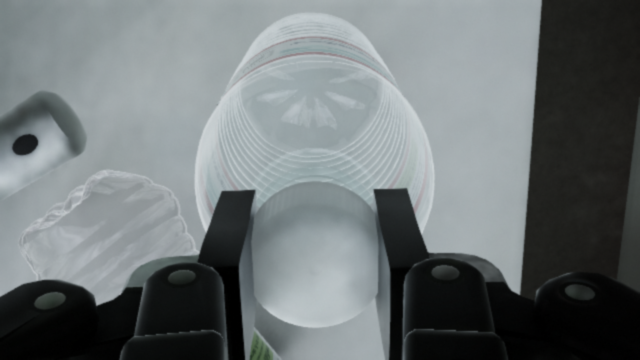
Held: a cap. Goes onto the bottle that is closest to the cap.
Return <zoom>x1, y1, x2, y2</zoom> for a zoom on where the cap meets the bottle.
<zoom>180, 100, 440, 360</zoom>
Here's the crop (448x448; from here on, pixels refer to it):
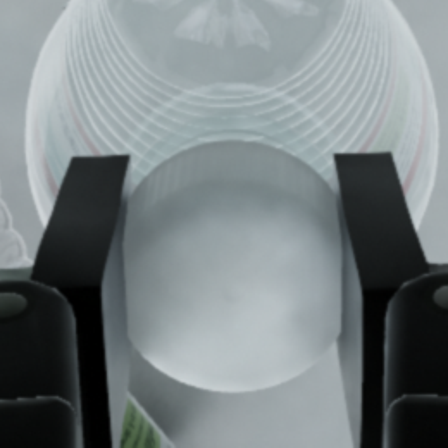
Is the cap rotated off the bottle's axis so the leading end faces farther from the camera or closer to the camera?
Closer
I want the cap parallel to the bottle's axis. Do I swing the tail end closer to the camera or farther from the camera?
Closer
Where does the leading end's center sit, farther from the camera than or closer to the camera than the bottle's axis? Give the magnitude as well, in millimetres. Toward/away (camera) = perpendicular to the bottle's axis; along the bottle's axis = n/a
0 mm
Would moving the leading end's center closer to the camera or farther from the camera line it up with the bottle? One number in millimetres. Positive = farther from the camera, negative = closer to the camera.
0
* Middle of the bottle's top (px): (233, 225)
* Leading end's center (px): (233, 247)
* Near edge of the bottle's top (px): (228, 114)
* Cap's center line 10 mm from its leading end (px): (233, 287)
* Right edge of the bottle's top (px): (347, 220)
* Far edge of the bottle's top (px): (236, 329)
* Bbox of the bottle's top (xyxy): [119, 116, 346, 328]
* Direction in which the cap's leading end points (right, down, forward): [0.00, -0.37, 0.93]
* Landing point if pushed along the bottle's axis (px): (232, 226)
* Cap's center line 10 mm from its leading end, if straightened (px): (234, 281)
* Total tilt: 5 degrees
